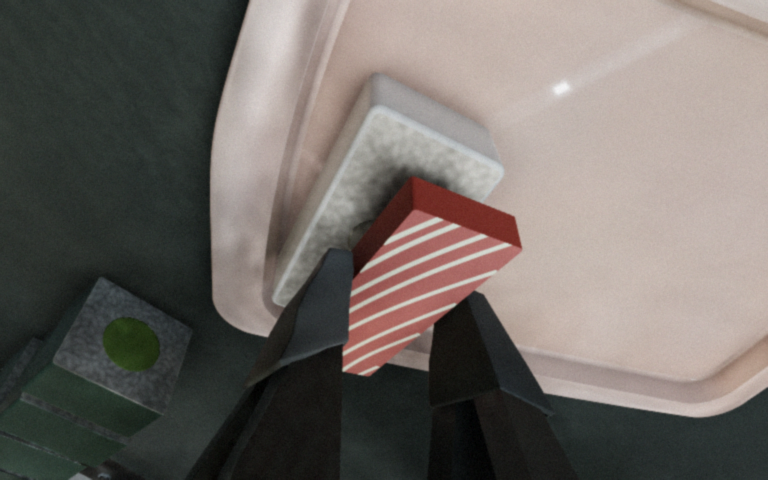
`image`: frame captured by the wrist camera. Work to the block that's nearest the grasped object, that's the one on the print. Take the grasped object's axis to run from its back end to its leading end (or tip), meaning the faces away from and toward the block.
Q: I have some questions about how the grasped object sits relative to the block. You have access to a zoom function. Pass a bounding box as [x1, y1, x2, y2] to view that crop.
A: [170, 0, 630, 460]
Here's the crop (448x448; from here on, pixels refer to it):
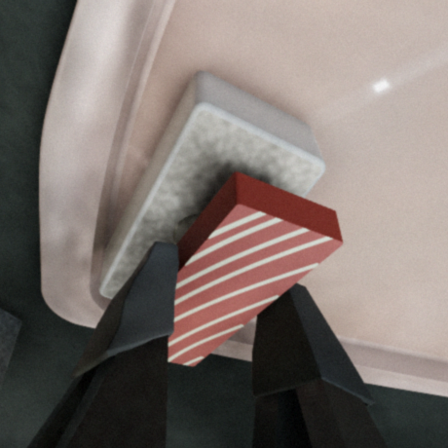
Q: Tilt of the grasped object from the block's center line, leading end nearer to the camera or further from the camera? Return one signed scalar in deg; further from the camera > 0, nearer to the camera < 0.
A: -13
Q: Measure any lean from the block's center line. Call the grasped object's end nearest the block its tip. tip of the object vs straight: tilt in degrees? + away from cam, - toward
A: -13°
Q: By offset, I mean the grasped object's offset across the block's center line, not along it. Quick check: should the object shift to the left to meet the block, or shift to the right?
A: It should shift to the left.
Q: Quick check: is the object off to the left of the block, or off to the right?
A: It's off to the right.
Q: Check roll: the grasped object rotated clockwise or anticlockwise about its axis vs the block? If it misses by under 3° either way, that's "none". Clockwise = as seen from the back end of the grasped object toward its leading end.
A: none
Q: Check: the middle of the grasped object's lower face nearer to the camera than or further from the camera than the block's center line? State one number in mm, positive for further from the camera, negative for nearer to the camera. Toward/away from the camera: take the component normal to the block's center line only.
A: +3.0
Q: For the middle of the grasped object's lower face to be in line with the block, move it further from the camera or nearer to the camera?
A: Nearer
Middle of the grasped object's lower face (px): (210, 274)
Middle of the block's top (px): (201, 237)
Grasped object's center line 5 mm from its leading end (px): (210, 290)
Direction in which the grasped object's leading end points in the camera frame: [-0.02, -0.79, 0.61]
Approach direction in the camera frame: [-0.03, -0.63, 0.78]
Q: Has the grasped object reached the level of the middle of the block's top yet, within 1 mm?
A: No
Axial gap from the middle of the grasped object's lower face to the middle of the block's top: 11.5 mm
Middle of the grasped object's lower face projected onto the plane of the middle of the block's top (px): (208, 245)
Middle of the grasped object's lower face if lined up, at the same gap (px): (201, 265)
